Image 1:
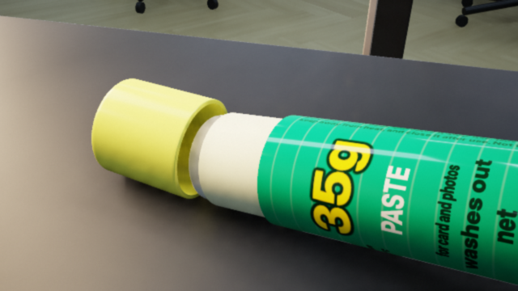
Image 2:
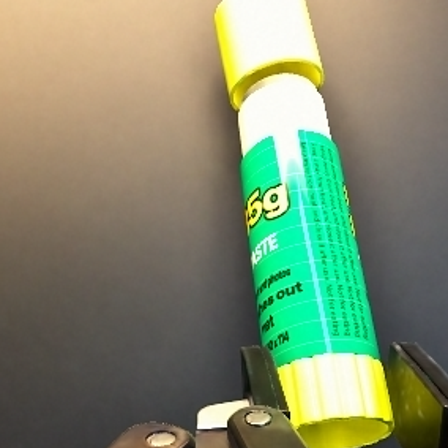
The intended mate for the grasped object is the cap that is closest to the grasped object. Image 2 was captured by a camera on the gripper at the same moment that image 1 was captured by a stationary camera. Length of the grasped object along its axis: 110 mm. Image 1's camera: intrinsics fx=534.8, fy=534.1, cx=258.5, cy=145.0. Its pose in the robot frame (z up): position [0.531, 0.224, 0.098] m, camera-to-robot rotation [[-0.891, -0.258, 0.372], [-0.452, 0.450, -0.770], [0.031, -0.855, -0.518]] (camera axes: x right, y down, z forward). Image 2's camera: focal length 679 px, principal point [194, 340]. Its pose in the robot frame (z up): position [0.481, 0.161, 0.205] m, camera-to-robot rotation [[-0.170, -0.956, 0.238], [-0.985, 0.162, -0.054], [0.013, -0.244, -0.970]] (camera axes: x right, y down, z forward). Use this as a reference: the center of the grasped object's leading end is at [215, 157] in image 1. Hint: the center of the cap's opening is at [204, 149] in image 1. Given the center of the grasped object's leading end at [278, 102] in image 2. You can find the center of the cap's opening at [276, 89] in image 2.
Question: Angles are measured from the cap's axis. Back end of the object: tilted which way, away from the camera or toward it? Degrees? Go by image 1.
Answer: Toward the camera, 11°
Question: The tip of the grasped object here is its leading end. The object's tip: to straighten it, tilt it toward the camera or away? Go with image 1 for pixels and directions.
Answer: Toward, by 11°.
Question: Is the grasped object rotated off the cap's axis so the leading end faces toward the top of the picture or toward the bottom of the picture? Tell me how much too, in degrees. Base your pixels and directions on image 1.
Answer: down, 6°
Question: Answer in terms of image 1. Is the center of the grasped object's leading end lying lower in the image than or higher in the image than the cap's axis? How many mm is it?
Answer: lower, 1.1 mm
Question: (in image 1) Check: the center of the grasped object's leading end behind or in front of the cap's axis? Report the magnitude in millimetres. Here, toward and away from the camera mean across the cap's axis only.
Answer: behind, 1.1 mm
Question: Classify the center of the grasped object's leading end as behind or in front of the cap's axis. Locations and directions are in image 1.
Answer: behind
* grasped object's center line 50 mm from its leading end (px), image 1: [378, 186]
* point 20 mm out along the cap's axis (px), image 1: [265, 168]
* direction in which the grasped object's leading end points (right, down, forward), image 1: [-0.83, -0.13, 0.54]
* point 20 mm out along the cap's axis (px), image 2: [289, 146]
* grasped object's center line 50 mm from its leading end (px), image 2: [300, 234]
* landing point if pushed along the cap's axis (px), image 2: [276, 92]
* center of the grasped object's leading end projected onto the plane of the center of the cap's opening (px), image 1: [204, 153]
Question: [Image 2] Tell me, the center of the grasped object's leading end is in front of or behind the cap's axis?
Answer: behind
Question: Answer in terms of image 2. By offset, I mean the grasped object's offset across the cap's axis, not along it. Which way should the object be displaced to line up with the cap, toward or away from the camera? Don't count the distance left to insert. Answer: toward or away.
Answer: toward
